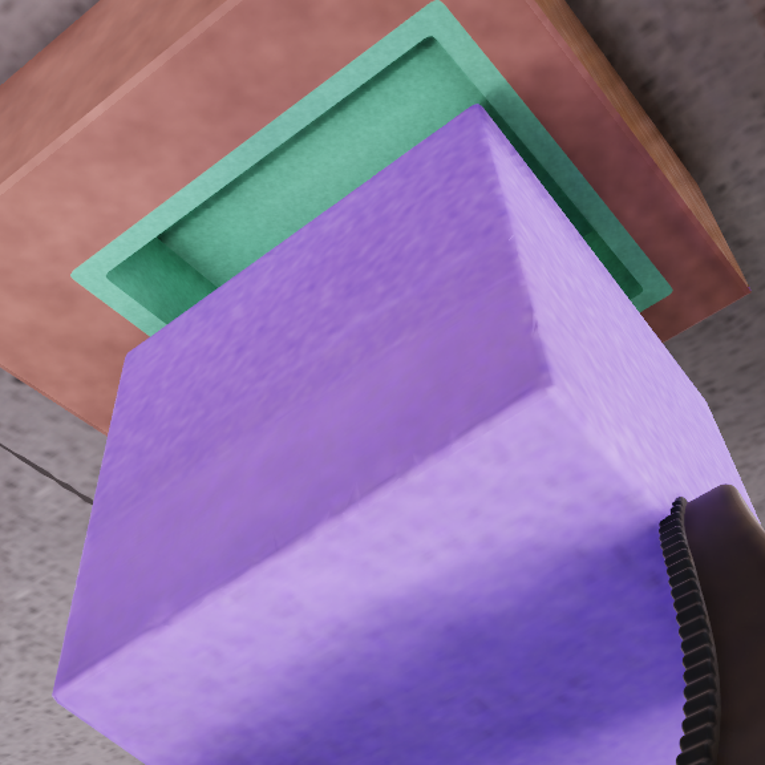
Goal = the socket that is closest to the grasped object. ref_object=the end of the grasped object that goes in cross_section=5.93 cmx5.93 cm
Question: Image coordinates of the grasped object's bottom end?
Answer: (424, 378)
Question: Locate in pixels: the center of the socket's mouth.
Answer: (385, 283)
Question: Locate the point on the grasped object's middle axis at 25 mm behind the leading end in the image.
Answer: (439, 494)
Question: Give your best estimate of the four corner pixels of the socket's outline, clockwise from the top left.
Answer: (101, 276), (431, 33), (647, 290), (352, 465)
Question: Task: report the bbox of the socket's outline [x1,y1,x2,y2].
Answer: [101, 33, 647, 465]
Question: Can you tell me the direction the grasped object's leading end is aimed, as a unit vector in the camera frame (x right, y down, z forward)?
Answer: [-0.05, -0.58, 0.81]
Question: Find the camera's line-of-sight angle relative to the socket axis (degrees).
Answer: 41
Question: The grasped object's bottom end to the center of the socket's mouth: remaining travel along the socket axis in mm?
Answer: 21.7 mm
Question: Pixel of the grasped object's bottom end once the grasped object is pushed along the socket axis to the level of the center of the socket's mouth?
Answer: (404, 278)
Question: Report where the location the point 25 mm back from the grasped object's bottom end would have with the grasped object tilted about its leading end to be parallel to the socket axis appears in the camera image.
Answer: (452, 518)
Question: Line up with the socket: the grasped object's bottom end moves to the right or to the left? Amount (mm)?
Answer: 2.9 mm left
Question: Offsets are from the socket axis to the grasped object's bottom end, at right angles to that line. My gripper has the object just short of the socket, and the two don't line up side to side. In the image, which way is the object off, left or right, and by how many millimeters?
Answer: Right, 2.9 mm
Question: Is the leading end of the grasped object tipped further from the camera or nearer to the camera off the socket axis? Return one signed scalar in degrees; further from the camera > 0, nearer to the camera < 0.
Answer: 11
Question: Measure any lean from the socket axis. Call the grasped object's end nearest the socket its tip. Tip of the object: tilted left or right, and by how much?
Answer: Right by 2°
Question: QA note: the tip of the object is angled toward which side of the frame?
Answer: Right
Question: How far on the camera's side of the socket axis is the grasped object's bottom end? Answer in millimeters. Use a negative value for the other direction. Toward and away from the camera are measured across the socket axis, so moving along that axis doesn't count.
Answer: 0.4
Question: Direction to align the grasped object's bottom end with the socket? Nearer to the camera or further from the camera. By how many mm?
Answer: 0.4 mm further
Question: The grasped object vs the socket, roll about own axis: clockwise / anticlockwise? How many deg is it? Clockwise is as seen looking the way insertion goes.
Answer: 1 degree clockwise
